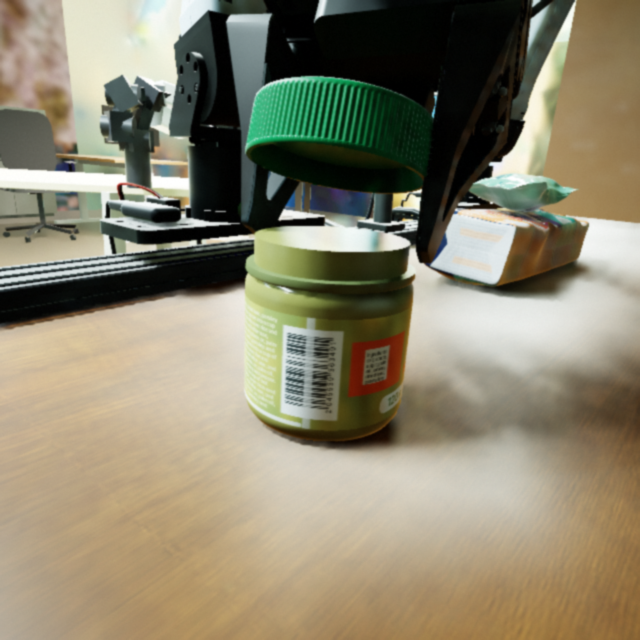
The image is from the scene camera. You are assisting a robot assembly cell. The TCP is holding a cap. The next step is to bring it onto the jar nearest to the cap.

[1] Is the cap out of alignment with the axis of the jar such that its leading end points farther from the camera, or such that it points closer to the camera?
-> Closer
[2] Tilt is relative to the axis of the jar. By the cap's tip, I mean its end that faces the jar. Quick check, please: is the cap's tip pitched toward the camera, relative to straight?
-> Yes
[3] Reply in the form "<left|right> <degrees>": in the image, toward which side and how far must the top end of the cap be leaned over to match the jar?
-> left 6
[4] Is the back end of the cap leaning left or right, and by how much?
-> Right, 6°
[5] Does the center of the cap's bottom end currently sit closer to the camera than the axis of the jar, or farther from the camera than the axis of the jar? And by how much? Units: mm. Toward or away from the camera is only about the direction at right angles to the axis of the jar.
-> Hard to tell from this view: somewhere between 2.0 mm closer and 9.0 mm farther. A closer look or another angle would help.
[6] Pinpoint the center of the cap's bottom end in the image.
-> [336, 171]
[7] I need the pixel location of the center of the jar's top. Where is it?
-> [332, 237]
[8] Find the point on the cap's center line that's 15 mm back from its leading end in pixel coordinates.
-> [343, 130]
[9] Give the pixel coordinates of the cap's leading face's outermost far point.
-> [333, 188]
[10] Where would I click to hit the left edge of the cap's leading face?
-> [246, 156]
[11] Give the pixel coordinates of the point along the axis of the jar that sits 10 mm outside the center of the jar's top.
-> [334, 210]
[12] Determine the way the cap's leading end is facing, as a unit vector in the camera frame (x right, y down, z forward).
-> [-0.17, 0.98, 0.09]
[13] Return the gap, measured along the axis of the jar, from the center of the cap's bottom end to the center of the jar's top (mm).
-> 24.0
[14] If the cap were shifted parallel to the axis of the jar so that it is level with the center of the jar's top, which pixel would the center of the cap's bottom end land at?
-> [332, 237]
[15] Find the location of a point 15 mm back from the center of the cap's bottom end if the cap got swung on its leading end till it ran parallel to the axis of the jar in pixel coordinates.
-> [339, 127]
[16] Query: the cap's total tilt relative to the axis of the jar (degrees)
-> 15
